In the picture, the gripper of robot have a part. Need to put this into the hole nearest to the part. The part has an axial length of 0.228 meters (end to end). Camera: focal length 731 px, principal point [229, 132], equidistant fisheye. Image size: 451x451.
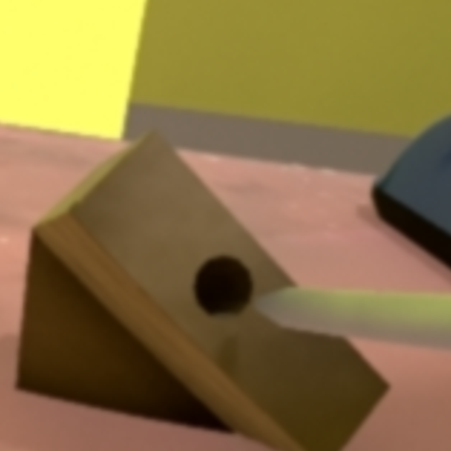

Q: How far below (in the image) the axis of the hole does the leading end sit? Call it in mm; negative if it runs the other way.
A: 2
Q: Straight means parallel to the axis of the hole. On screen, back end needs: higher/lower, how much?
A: Higher, 2°
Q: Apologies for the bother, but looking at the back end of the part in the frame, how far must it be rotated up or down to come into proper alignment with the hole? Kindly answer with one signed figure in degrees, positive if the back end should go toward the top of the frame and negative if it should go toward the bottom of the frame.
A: +2°
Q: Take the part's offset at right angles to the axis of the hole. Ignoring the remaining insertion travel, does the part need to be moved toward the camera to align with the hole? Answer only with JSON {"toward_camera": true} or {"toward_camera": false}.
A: {"toward_camera": true}
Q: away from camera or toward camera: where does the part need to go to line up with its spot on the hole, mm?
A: toward camera, 2 mm
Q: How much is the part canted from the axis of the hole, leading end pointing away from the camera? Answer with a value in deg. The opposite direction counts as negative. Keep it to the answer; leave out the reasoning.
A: 0
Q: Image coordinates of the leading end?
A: [260, 303]
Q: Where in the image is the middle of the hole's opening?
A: [223, 287]
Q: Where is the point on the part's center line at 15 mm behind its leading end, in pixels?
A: [331, 312]
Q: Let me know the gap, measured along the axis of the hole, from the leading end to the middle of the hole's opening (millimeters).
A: 5
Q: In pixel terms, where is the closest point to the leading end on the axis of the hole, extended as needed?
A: [241, 287]
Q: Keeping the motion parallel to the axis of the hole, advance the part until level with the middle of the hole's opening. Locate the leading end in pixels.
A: [241, 302]
